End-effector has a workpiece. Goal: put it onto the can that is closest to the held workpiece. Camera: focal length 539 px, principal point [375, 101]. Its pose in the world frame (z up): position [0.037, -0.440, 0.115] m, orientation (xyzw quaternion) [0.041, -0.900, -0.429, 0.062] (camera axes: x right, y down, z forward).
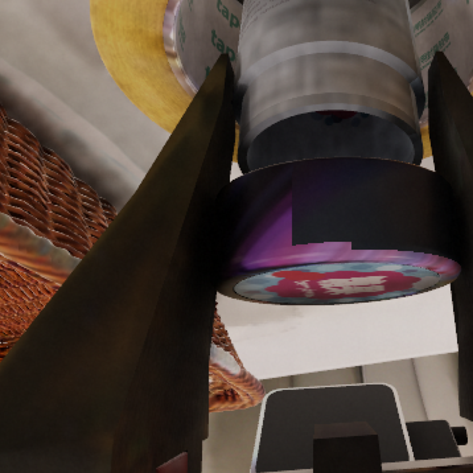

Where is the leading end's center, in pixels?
[336, 202]

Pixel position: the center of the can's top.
[331, 161]

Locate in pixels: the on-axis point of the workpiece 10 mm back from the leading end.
[337, 249]

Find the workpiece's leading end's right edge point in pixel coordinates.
[451, 197]

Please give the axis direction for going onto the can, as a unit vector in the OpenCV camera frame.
[-0.08, -0.78, 0.62]

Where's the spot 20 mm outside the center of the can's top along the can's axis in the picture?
[334, 248]

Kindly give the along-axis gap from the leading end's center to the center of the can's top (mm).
8.0

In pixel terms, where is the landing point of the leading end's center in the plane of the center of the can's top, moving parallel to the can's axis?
[335, 169]

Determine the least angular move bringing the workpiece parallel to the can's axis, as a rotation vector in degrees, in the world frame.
[10, 0, 0]

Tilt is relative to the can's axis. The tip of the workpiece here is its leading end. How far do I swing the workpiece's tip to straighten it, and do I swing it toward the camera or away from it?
9.8°, away from the camera

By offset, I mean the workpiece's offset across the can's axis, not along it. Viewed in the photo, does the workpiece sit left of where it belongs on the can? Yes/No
No

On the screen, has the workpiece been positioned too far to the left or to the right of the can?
It has been positioned too far to the right.

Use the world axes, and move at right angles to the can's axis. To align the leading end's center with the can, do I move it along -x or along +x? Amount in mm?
1.0 mm +x

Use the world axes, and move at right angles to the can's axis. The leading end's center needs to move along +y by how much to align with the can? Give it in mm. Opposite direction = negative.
-3.5

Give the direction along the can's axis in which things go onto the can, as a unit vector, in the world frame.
[0.00, 0.00, -1.00]

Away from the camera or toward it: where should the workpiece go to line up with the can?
Toward it

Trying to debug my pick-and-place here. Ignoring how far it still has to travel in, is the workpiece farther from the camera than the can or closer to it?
Farther
